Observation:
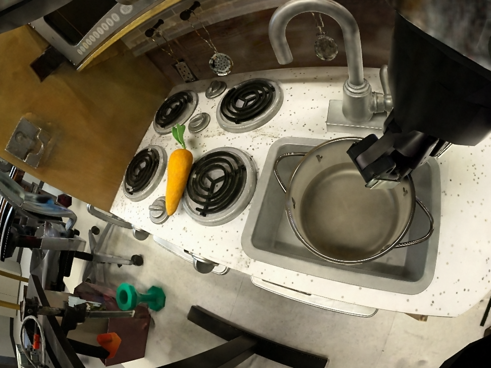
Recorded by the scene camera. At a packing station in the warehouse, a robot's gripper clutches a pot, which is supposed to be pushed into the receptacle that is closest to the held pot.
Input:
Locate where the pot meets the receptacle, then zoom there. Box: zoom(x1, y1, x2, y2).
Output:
zoom(140, 60, 430, 350)
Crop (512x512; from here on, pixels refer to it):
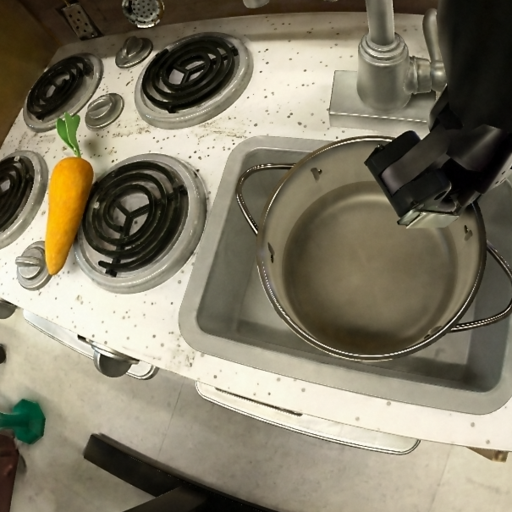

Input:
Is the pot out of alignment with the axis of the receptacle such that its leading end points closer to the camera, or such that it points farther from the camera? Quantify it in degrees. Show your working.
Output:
If it were straight, the pot would be seen about 17° from end-on
It's seen about 17° from end-on
Its top leans 17 - 17 = 0°
Answer: 0°

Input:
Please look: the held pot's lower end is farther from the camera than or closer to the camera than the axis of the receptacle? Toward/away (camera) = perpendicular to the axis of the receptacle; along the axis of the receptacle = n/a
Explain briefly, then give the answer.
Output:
Leading end at (369,269), receptacle at (366,255)
Gap along the axis ≈ 7.8 mm
Pushed straight in, it lands at (369,272)
Its miss has a component of 17.1 px closer to the camera
Scale that way ≈ 1.38 px/mm
Offset = 17.1 / 1.38 = 12.4 mm
Answer: closer
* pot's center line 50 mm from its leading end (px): (371,243)
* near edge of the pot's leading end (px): (359,346)
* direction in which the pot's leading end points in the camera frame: [0.41, 0.41, 0.82]
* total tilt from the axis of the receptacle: 1°
